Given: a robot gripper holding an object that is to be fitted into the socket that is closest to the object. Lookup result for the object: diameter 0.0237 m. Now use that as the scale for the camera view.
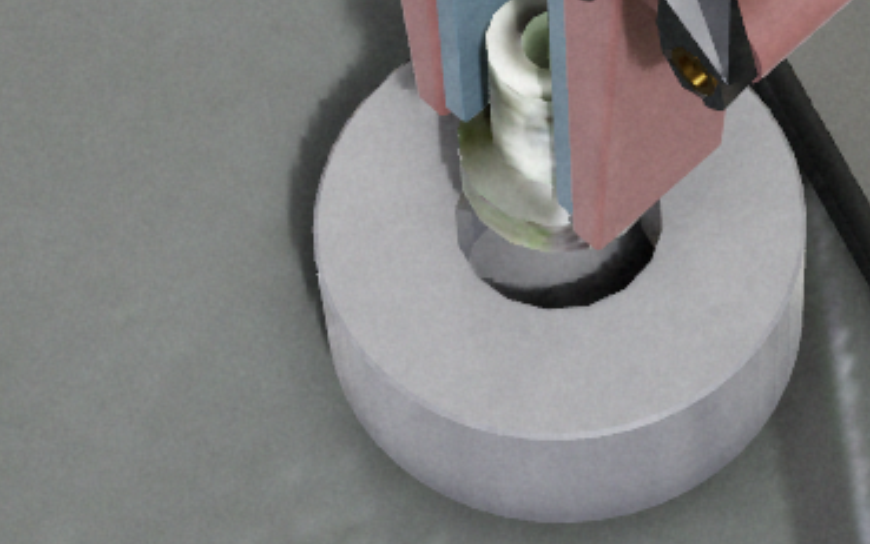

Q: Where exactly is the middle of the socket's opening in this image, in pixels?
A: (558, 218)
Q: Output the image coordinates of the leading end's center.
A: (560, 165)
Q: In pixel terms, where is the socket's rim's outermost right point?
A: (663, 211)
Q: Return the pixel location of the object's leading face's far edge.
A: (554, 78)
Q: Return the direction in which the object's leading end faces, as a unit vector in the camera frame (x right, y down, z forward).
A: [0.04, 0.45, 0.89]
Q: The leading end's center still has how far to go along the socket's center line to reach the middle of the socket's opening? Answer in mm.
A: 8.9 mm
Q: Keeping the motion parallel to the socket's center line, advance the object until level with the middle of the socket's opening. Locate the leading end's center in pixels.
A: (562, 202)
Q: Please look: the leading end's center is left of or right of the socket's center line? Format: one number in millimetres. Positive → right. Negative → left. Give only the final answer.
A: 0.6
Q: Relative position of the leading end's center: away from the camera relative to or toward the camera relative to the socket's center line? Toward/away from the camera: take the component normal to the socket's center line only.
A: away
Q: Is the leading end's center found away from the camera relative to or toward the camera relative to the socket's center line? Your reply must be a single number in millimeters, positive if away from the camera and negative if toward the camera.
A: 2.1
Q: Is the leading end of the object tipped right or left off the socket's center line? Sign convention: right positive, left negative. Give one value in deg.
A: 0
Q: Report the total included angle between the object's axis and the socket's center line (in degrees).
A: 1°
